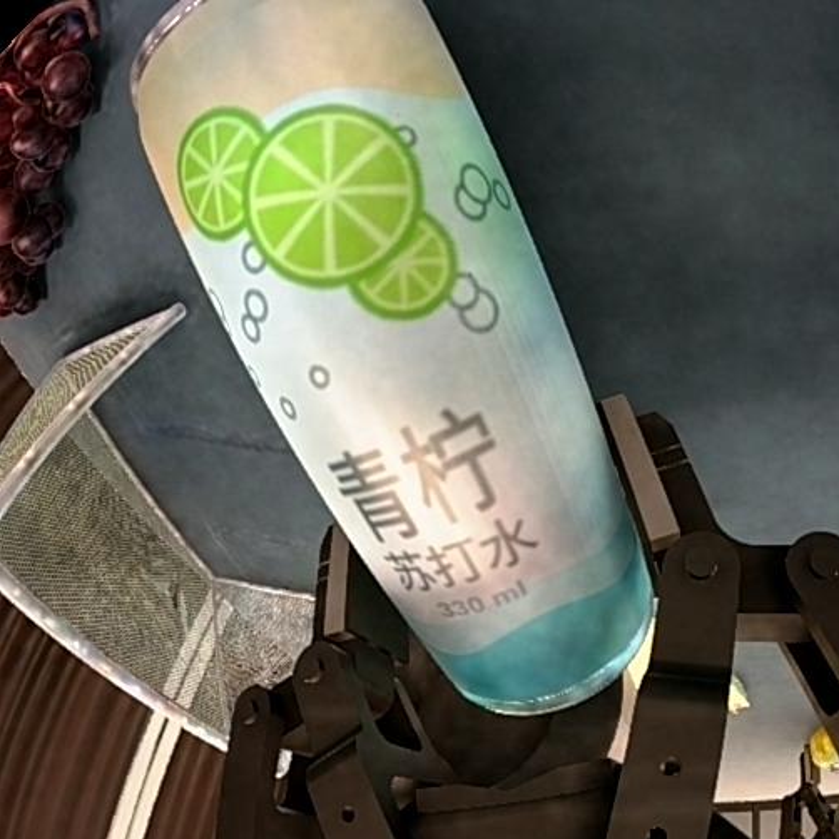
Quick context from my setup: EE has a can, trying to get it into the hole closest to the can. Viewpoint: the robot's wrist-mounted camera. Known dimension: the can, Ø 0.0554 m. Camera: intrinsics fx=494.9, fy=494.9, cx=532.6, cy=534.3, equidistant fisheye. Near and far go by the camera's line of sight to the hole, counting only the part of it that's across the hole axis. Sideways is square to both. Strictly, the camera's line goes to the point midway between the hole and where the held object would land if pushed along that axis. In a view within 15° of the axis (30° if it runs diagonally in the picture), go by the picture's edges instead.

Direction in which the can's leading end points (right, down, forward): [0.36, 0.78, 0.52]
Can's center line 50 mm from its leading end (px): [463, 456]

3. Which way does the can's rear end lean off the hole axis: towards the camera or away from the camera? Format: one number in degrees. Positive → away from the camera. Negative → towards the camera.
12

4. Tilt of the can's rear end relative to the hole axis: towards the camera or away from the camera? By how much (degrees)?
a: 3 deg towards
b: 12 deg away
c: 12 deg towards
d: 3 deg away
b
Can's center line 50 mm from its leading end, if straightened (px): [463, 489]
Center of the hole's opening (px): [455, 693]
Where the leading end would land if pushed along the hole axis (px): [558, 642]

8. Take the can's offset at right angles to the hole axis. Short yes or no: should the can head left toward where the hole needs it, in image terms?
Yes

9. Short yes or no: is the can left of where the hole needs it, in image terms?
No
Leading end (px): [548, 626]
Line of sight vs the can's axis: 48 deg
